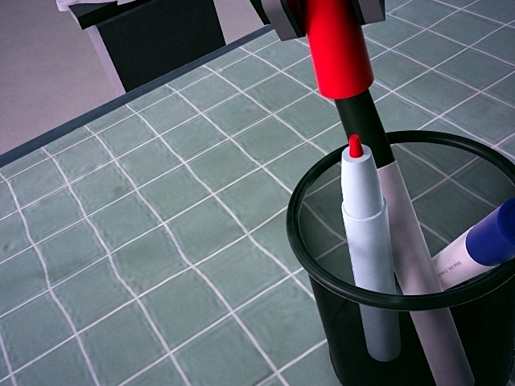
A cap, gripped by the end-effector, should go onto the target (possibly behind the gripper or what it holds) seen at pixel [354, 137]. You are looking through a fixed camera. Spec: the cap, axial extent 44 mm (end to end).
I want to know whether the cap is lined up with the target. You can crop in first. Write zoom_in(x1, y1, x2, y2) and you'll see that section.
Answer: zoom_in(250, 0, 430, 180)
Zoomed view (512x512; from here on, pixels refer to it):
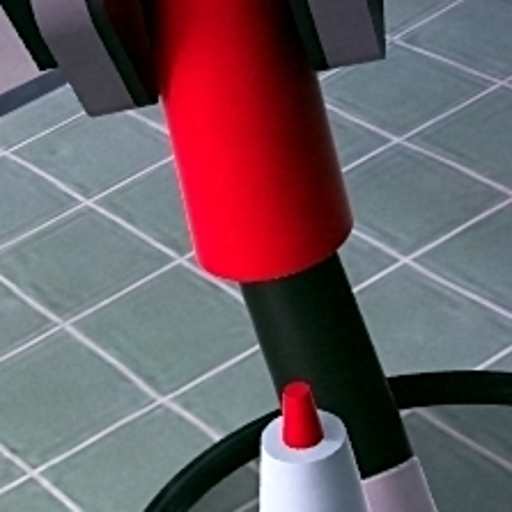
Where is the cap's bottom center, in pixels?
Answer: (273, 237)
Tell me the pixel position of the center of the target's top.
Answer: (296, 389)
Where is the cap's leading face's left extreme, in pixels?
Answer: (195, 256)
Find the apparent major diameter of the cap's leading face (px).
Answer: 162
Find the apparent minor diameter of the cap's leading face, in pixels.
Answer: 80
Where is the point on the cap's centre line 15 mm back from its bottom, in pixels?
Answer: (244, 112)
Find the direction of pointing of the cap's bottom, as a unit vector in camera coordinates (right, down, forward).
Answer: [0.29, 0.74, 0.61]
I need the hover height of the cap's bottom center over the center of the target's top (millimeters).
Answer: 21.1
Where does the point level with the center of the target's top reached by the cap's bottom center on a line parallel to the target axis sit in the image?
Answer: (295, 390)
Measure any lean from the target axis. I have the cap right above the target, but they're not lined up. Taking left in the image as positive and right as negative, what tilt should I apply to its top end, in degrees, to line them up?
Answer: -4°
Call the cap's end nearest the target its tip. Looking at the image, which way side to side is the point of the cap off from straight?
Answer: Right
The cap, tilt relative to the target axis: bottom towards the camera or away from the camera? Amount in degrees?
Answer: 3° towards
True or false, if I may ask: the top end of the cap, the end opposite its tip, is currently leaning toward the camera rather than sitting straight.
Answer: False
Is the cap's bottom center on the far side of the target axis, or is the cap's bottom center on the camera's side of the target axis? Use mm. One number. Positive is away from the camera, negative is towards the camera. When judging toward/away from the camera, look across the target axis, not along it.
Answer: 0.0
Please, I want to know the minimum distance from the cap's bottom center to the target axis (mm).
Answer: 0.1
